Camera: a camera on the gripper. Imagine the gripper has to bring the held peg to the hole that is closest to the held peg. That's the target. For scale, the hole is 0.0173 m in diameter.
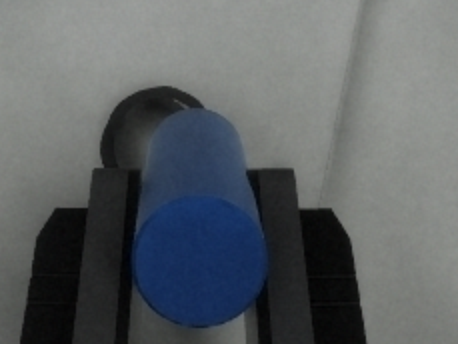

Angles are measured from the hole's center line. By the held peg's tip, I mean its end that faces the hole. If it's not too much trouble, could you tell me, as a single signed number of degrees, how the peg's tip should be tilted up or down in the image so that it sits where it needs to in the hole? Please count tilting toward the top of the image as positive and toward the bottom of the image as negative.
-7.7°

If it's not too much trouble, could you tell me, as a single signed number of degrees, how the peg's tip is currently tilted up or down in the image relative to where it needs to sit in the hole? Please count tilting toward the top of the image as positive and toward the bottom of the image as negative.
+7.7°

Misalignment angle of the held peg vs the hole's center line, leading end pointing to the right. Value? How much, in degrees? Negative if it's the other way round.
13.5

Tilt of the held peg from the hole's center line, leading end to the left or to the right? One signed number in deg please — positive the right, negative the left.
13.5
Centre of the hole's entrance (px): (160, 144)
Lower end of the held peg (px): (195, 154)
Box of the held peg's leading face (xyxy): [147, 107, 243, 201]
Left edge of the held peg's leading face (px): (147, 153)
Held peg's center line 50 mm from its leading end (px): (197, 262)
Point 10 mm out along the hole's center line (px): (172, 150)
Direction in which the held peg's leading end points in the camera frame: [0.00, -0.12, 0.99]
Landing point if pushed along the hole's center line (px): (171, 142)
